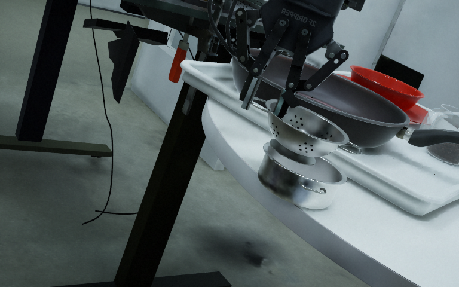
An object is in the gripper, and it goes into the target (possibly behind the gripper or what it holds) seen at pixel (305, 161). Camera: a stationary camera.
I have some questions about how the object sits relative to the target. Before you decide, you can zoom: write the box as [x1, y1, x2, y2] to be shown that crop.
[180, 40, 390, 250]
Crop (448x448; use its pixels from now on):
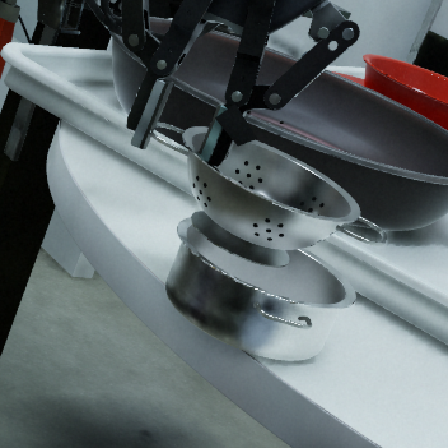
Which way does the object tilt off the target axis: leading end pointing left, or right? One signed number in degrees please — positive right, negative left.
-3
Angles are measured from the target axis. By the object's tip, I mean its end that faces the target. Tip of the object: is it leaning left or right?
Left.
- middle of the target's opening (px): (266, 260)
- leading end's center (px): (239, 239)
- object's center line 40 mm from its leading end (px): (272, 172)
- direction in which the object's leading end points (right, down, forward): [-0.38, 0.86, 0.33]
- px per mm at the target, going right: 1.9
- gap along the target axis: 4.8 mm
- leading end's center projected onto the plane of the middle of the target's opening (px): (236, 247)
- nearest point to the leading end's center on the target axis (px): (270, 252)
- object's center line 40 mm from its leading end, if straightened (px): (268, 170)
